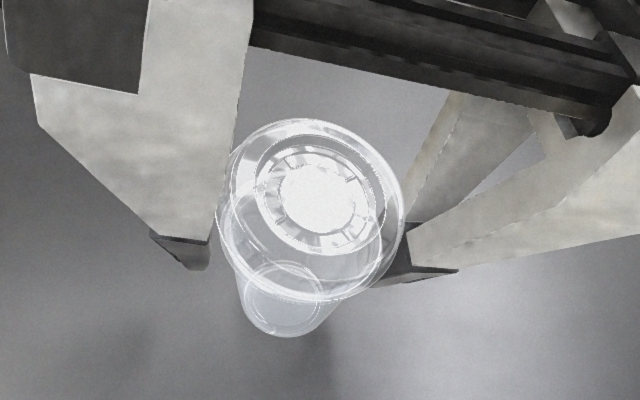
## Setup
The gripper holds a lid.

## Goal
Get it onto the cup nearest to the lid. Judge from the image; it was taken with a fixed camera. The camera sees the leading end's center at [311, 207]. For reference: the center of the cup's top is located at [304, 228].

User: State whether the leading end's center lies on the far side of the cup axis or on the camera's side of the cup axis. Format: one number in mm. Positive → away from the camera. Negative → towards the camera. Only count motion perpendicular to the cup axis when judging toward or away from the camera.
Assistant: -2.5
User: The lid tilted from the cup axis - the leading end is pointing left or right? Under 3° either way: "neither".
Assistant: Left
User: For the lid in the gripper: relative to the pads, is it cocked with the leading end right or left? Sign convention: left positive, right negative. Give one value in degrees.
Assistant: 0
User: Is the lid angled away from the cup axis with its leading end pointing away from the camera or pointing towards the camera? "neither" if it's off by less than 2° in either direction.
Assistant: Away
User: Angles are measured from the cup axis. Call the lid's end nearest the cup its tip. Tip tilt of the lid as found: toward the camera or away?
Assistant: As found, the tip is tilted 9° away from the camera.
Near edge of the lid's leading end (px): [284, 294]
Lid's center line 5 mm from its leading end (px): [317, 197]
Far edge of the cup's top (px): [320, 171]
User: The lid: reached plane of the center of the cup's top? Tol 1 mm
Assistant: No
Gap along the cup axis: 11.8 mm
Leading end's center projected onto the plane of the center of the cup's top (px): [303, 236]
